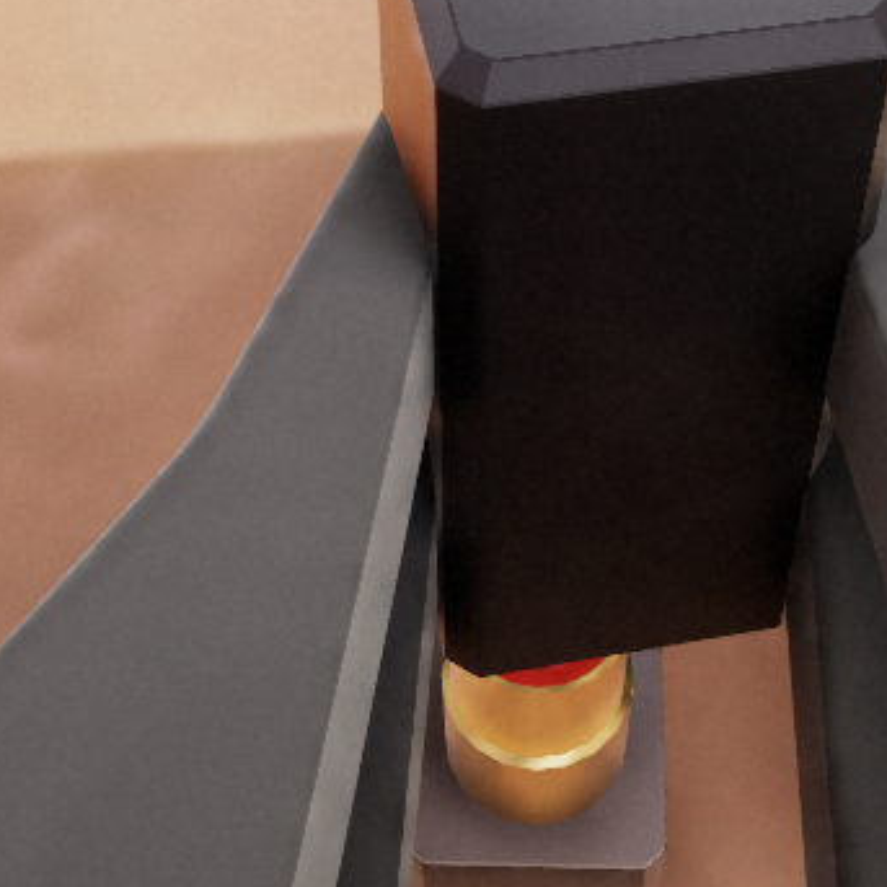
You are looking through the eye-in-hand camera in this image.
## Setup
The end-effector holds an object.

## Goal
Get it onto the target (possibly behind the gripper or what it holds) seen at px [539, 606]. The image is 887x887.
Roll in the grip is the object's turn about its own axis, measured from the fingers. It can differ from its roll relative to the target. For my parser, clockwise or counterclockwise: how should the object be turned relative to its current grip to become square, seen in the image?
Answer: clockwise
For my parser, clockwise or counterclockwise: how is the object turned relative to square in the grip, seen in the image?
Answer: counterclockwise
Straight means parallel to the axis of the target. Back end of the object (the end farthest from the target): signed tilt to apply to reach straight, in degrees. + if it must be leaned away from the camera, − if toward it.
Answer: -8°
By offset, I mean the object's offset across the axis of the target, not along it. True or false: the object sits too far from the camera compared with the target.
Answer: False
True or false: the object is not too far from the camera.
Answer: True
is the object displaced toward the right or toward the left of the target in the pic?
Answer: toward the right
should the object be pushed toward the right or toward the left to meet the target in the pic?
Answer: toward the left
